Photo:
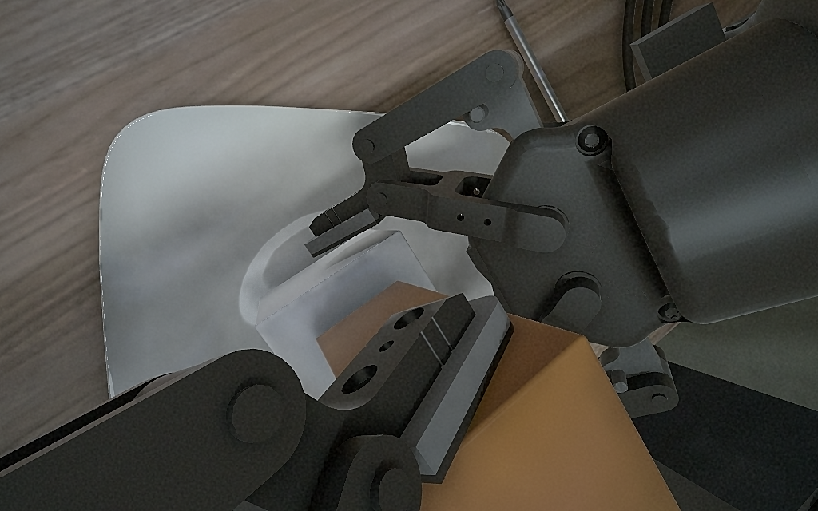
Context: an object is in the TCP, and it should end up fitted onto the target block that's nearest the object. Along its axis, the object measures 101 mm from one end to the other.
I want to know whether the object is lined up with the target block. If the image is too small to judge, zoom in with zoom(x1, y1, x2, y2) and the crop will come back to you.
zoom(110, 61, 560, 511)
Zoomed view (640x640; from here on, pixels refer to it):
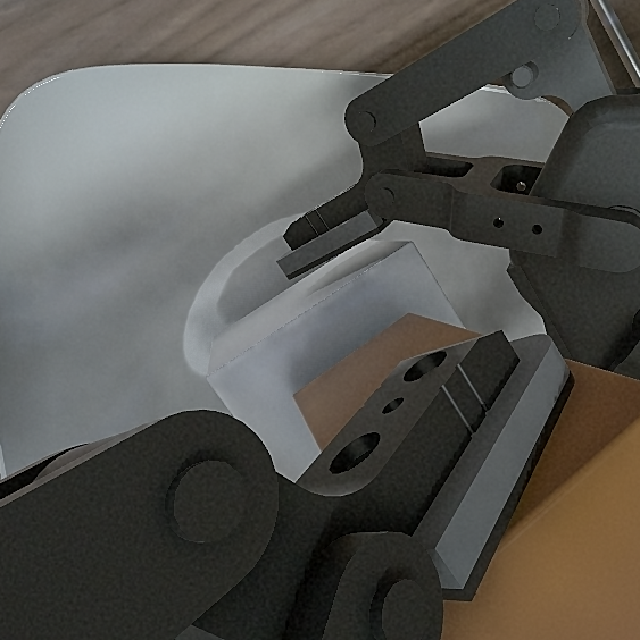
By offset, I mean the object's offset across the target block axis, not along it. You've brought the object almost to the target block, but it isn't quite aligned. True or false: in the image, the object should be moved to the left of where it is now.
True
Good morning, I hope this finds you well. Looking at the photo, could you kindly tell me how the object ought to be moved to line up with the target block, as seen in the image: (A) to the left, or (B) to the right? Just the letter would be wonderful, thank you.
A
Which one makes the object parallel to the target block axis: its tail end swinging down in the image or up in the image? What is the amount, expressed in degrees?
down, 2 degrees
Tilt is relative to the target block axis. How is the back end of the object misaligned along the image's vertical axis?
Tilted up
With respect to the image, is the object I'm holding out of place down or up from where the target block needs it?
down
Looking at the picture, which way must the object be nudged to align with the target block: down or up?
Up
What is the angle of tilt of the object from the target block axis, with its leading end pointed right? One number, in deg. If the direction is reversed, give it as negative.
-1
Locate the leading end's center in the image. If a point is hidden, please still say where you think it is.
[406, 432]
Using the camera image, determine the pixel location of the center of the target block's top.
[376, 400]
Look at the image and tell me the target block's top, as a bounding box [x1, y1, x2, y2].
[202, 238, 523, 563]
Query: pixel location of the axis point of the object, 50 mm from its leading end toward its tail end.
[482, 504]
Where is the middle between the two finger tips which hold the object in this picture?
[595, 534]
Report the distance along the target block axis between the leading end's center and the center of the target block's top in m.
0.0075 m
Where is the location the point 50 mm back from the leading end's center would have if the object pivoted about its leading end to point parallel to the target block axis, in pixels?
[479, 512]
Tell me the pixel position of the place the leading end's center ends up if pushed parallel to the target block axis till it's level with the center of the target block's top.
[398, 424]
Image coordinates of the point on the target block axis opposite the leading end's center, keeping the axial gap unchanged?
[383, 408]
